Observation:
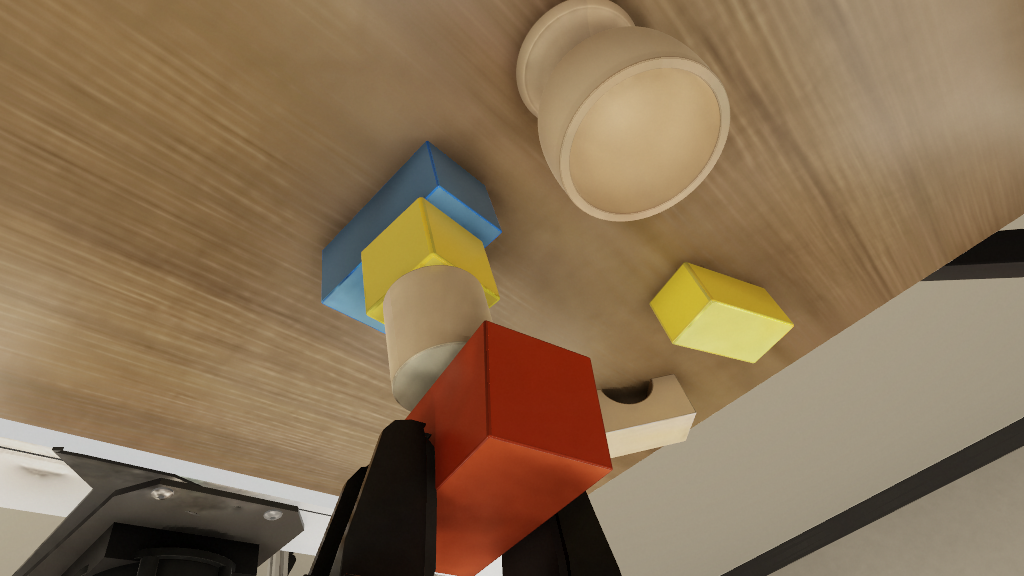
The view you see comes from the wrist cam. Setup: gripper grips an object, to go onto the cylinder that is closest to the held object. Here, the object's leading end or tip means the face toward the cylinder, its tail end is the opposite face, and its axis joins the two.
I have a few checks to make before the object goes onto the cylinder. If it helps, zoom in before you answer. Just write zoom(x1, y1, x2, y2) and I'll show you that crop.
zoom(300, 270, 580, 550)
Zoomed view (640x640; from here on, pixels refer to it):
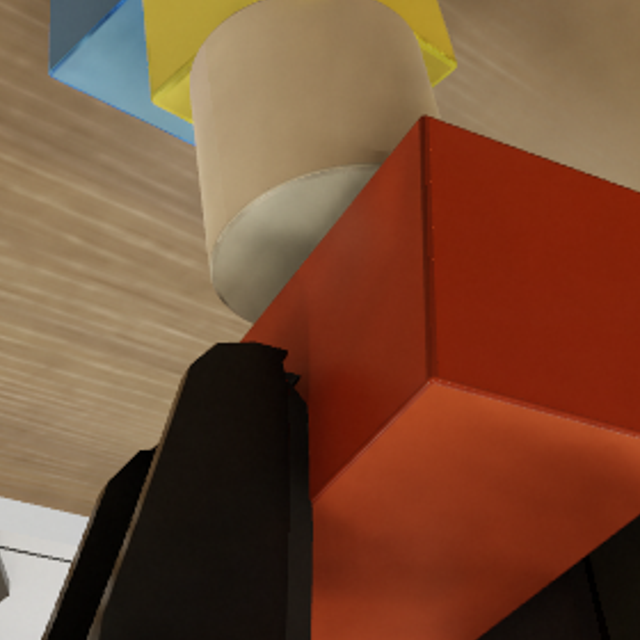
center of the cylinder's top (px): (343, 257)
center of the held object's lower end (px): (402, 318)
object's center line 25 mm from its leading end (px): (407, 531)
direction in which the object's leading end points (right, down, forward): [-0.07, -0.68, 0.73]
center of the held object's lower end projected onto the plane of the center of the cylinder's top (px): (392, 273)
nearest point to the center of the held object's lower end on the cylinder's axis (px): (352, 302)
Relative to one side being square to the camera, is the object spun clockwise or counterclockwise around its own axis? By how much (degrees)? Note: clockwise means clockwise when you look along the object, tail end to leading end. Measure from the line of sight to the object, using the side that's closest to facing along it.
clockwise, 29.3 degrees
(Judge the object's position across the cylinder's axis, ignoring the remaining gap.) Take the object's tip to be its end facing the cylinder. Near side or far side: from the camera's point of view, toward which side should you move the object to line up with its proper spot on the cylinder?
Near side
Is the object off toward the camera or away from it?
away
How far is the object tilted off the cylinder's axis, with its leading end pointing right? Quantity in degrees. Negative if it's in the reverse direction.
+9.6
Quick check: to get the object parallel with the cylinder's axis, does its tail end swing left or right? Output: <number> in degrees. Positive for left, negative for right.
-9.6
